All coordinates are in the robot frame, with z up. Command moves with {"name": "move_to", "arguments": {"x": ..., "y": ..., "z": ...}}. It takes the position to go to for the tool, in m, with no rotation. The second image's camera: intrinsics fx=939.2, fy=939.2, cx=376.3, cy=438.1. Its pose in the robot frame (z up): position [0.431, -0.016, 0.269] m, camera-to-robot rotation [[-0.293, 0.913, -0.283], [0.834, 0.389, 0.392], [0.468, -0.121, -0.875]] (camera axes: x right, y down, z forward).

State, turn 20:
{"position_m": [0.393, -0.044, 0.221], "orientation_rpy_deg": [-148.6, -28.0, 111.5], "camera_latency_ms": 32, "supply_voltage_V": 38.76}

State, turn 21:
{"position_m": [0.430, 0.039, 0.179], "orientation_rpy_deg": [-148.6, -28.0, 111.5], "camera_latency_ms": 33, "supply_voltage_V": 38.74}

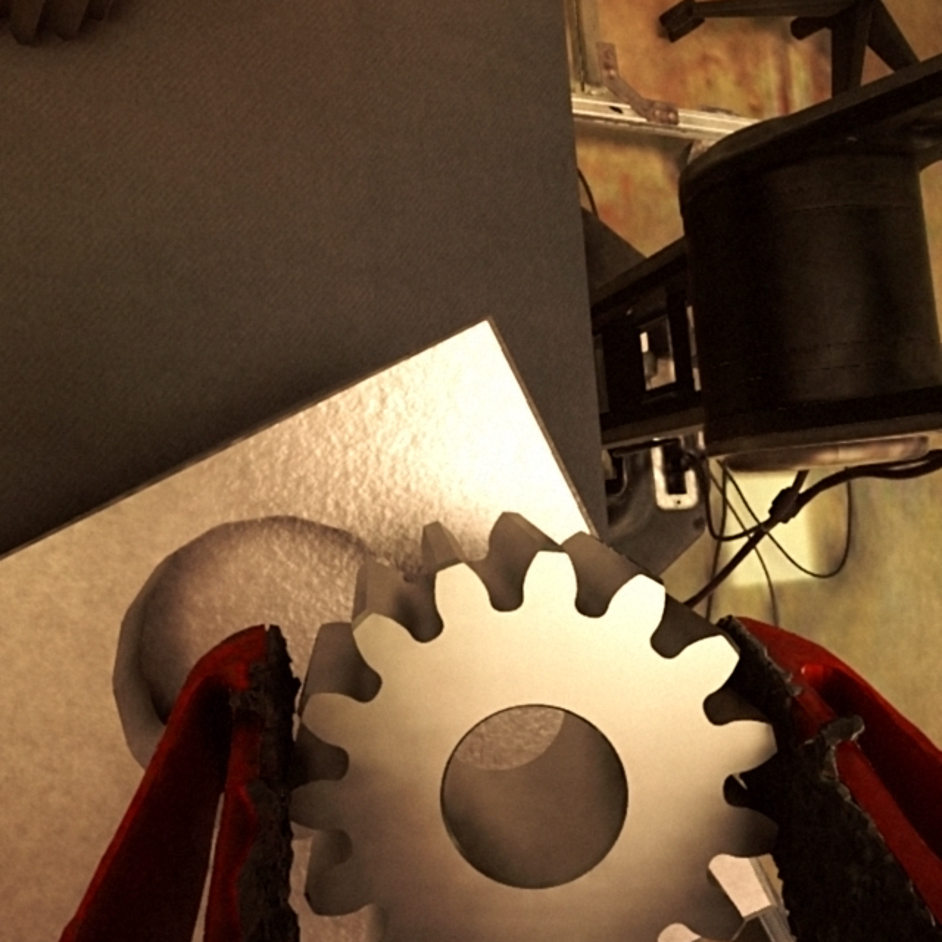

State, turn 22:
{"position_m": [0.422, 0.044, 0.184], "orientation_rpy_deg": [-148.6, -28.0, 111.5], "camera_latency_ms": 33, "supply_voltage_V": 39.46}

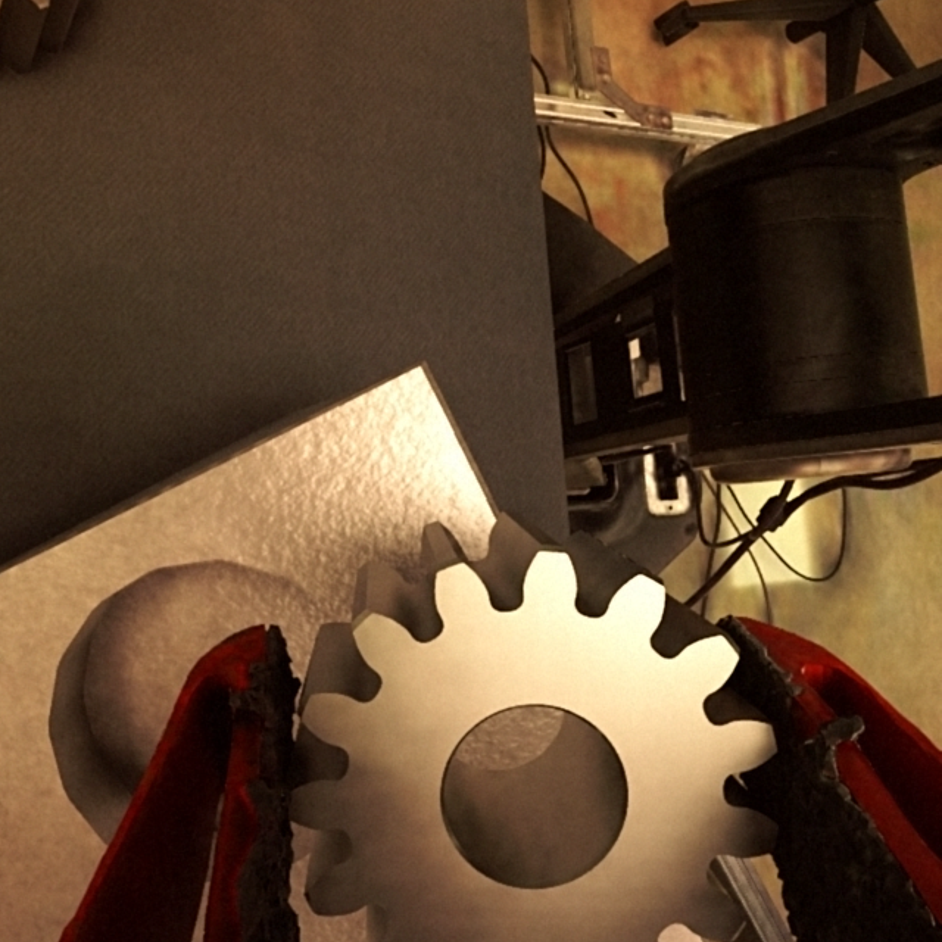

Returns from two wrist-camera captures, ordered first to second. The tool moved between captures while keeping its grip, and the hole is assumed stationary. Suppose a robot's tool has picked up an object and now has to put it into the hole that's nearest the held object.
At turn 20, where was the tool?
[0.393, -0.044, 0.221]
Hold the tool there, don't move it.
{"name": "move_to", "arguments": {"x": 0.422, "y": 0.044, "z": 0.184}}
